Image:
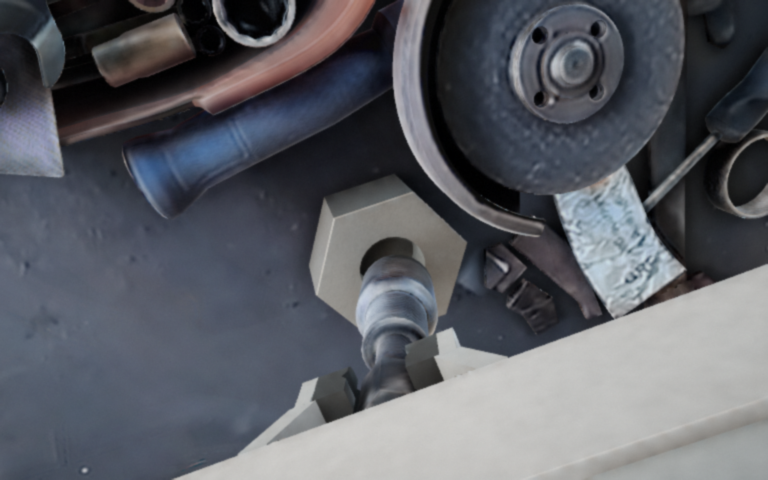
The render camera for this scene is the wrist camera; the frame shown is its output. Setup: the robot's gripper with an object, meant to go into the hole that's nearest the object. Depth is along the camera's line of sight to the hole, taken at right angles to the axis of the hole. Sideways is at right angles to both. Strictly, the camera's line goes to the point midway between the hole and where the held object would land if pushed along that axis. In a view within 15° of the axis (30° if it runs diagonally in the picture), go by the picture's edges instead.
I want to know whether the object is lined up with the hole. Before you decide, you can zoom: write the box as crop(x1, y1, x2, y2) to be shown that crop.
crop(250, 190, 540, 480)
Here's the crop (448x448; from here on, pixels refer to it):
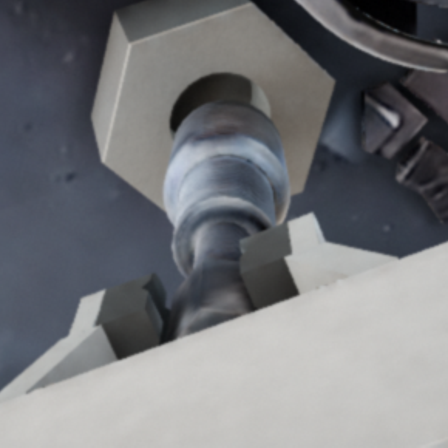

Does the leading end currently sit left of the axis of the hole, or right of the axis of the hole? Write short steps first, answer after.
Leading end at (227, 152), hole at (220, 121)
Gap along the axis ≈ 24.5 mm
Pushed straight in, it lands at (210, 122)
Its miss has a component of 9.2 px left
Scale that way ≈ 3.14 px/mm
Offset = 9.2 / 3.14 = 2.9 mm
So: Left

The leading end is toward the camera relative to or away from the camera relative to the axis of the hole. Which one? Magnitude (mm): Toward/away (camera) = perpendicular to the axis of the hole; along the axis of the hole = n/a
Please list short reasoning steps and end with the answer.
Leading end at (227, 152), hole at (220, 121)
Gap along the axis ≈ 24.5 mm
Pushed straight in, it lands at (210, 122)
Its miss has a component of 5.0 px toward the camera
Scale that way ≈ 2.85 px/mm
Offset = 5.0 / 2.85 = 1.8 mm
So: Toward, 1.8 mm

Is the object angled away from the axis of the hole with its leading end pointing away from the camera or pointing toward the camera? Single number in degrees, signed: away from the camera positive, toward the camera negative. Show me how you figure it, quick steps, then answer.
Leading end at (227, 152)
50 mm back along its center line: (225, 219)
If it were straight, that would be at (274, 233)
The difference has a component of 33.4 px toward the camera
At about 3.6 px/mm, that's 33.4 / 3.6 = 9.3 mm
Its rear end leans asin(9.3 / 50) = 11° that way, so its leading end points away from the camera
So: 11

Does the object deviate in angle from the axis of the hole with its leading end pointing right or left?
Right

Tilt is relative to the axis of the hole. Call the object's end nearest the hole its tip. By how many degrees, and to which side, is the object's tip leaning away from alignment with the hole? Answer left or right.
9 degrees, right

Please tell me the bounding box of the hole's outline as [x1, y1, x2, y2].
[169, 72, 270, 169]

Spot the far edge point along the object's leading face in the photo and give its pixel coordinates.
(252, 198)

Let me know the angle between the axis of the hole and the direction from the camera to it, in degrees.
25°

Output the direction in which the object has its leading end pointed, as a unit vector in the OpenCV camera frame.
[0.03, -0.24, 0.97]

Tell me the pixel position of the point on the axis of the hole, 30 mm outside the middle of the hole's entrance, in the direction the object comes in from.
(243, 159)

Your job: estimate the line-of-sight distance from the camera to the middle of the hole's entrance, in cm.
28.7 cm
